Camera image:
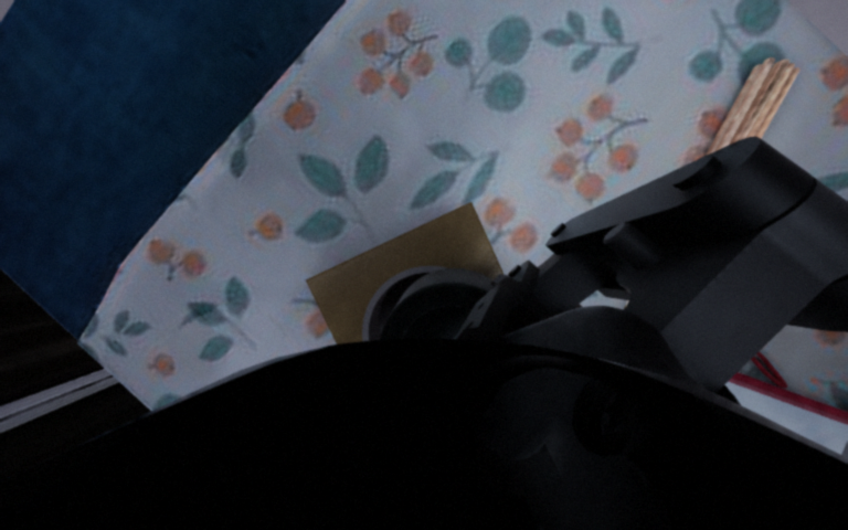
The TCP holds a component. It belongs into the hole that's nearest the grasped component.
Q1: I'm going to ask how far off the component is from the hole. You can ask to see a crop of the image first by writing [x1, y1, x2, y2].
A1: [280, 90, 630, 440]
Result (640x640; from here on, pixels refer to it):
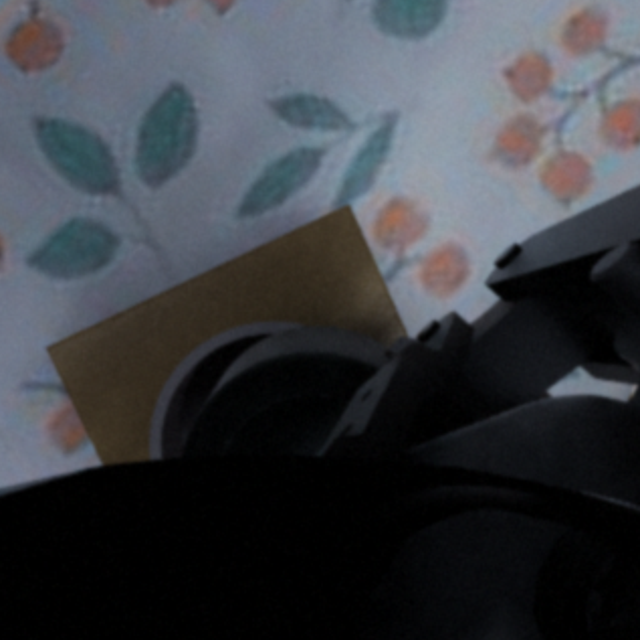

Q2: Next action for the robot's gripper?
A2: Swing the component's tail end 5 degrees right and 5 degrees farther from the camera, pivoting on its leading end. Move the component 14.9 mm left and 2.9 mm farther from the camera. Then push it straight in.

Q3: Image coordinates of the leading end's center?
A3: [318, 443]

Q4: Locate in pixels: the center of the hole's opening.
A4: [274, 448]

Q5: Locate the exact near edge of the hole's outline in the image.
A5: [269, 333]

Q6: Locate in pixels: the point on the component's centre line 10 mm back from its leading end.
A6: [317, 451]

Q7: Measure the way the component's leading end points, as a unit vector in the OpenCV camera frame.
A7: [0.14, 0.01, 0.99]

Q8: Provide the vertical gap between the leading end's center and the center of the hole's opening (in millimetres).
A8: 5.3

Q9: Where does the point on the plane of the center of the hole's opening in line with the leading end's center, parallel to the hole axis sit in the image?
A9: [317, 438]

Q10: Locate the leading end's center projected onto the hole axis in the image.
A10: [273, 453]
